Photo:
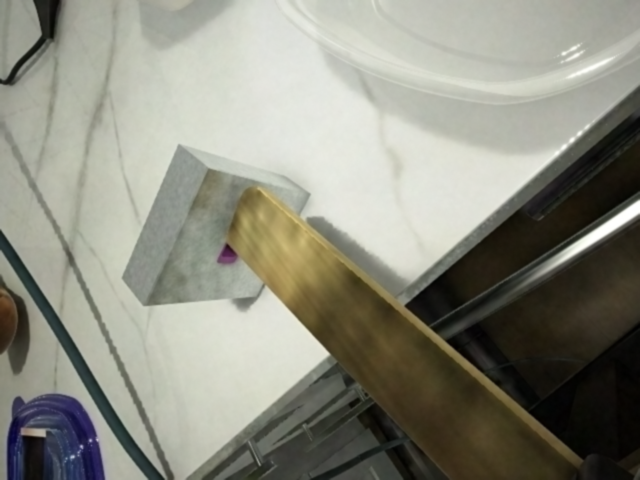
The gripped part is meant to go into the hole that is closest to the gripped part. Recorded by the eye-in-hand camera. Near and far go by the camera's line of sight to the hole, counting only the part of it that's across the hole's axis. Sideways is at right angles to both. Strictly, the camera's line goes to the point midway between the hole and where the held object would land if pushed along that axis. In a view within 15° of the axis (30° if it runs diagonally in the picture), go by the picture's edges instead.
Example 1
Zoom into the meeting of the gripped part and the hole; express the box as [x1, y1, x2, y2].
[120, 40, 410, 330]
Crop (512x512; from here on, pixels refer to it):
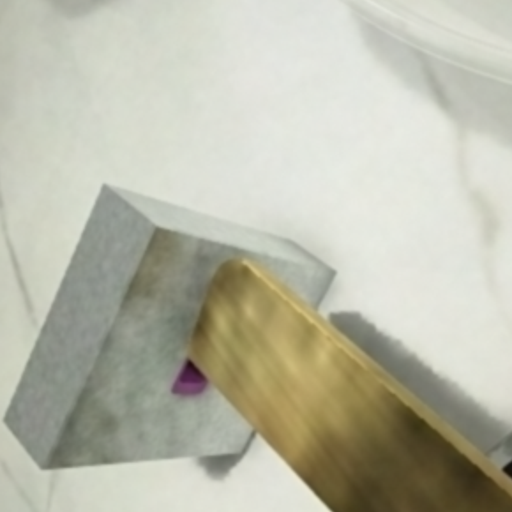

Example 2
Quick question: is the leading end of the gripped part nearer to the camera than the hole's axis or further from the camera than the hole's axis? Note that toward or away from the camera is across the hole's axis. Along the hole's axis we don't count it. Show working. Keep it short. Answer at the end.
Leading end at x=213, y=299, hole at x=216, y=332
Gap along the axis ≈ 6.9 mm
Pushed straight in, it lands at x=196, y=285
Its miss has a component of 45.7 px nearer to the camera
Scale that way ≈ 2.56 px/mm
Offset = 45.7 / 2.56 = 17.9 mm
Answer: Nearer

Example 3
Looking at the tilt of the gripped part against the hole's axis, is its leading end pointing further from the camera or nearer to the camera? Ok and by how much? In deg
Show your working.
If it were straight, the gripped part would be seen about 50° from end-on
It's seen about 35° from end-on
Its back end leans 50 - 35 = 15° nearer to the camera, so its leading end points further from the camera
Answer: 15 degrees further

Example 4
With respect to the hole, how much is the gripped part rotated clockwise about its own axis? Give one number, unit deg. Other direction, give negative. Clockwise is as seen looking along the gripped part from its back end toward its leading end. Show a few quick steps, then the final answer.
Across its leading end, its midline runs from x=197, y=336 to x=229, y=262
Matched to the hole, that would run from x=196, y=335 to x=230, y=262
So it's rolled about 2° anticlockwise
Answer: -2

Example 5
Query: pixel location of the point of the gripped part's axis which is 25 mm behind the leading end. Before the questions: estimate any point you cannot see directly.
x=260, y=347

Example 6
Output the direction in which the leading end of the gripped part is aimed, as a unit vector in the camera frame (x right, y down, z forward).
[-0.55, -0.47, 0.69]

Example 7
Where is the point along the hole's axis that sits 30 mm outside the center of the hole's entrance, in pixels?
x=288, y=395
